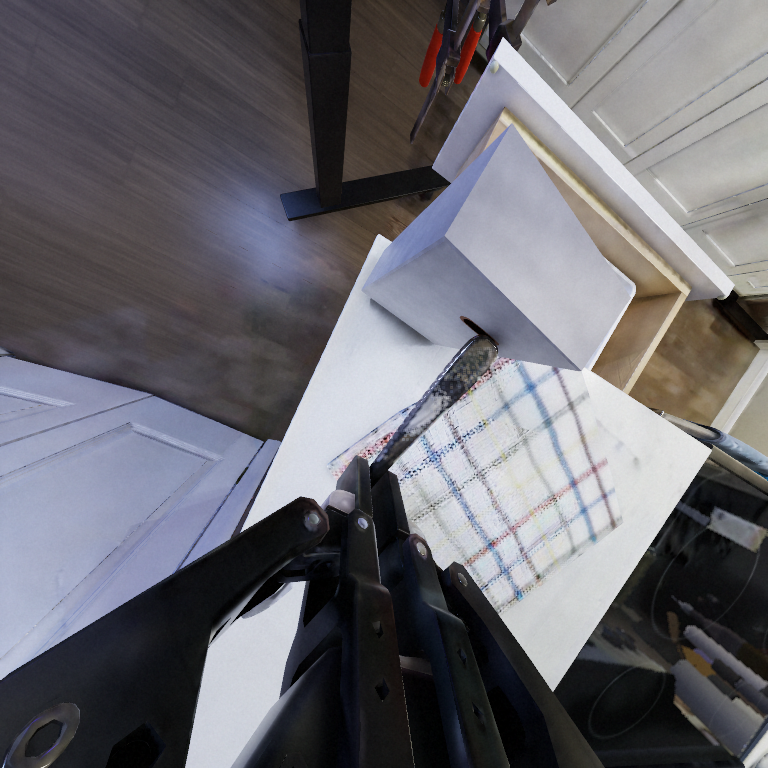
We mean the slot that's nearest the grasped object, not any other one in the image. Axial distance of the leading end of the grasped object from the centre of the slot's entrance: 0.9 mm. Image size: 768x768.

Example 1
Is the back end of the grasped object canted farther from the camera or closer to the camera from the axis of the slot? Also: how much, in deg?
4 deg farther
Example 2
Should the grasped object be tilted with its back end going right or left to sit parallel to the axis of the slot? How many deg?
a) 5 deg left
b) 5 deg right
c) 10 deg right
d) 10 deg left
c
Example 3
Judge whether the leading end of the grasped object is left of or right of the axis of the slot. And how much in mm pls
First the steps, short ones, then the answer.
Leading end at (492, 340), slot at (479, 331)
Gap along the axis ≈ 0.9 mm
Pushed straight in, it lands at (493, 338)
Its miss has a component of 15.8 px right
Scale that way ≈ 2.18 px/mm
Offset = 15.8 / 2.18 = 7.2 mm
Answer: 7.2 mm right
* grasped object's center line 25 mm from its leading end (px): (456, 380)
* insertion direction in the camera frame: [0.52, -0.85, -0.07]
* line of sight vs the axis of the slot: 72 deg
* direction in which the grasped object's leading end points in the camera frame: [0.63, -0.76, -0.18]
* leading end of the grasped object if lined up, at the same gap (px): (478, 332)
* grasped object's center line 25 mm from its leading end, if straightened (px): (463, 385)
